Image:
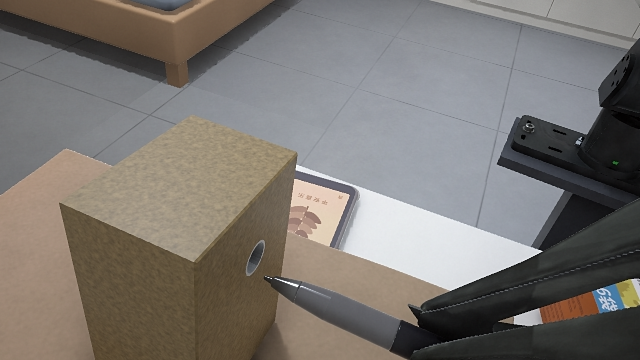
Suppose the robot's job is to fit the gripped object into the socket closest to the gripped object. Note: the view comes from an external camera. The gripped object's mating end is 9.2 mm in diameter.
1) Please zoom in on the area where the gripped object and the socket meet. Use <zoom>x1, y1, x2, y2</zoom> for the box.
<zoom>200, 200, 360, 360</zoom>
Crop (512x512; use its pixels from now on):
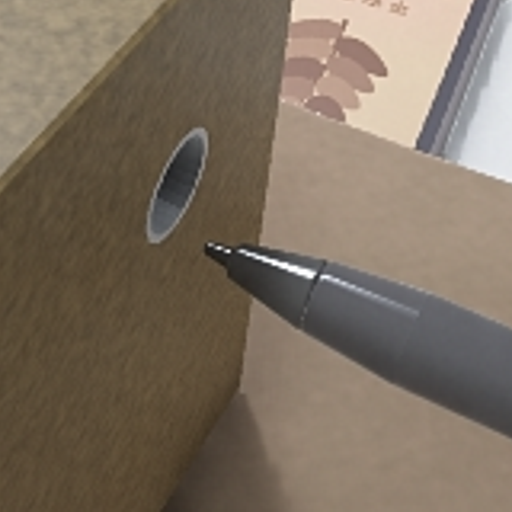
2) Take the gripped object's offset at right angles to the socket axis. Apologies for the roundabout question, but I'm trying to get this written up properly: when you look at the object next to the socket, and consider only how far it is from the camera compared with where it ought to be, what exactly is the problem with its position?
It's too far from the camera
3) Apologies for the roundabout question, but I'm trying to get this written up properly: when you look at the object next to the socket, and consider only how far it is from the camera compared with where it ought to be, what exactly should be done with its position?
Move it closer to the camera
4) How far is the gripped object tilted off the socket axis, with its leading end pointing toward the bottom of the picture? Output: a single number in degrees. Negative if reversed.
0
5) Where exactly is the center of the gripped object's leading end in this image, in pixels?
(203, 246)
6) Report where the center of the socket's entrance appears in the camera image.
(178, 185)
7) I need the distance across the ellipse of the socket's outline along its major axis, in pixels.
109
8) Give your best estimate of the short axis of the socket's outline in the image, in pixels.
32
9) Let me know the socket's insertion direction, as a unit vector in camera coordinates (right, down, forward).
[-0.91, -0.33, 0.24]
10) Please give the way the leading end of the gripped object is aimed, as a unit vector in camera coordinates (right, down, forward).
[-0.91, -0.36, 0.19]
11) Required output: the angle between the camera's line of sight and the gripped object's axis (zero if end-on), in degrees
77
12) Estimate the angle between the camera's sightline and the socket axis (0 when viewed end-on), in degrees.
72
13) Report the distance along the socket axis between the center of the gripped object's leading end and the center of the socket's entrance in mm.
4 mm
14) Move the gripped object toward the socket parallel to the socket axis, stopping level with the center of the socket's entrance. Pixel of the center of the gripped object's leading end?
(164, 229)
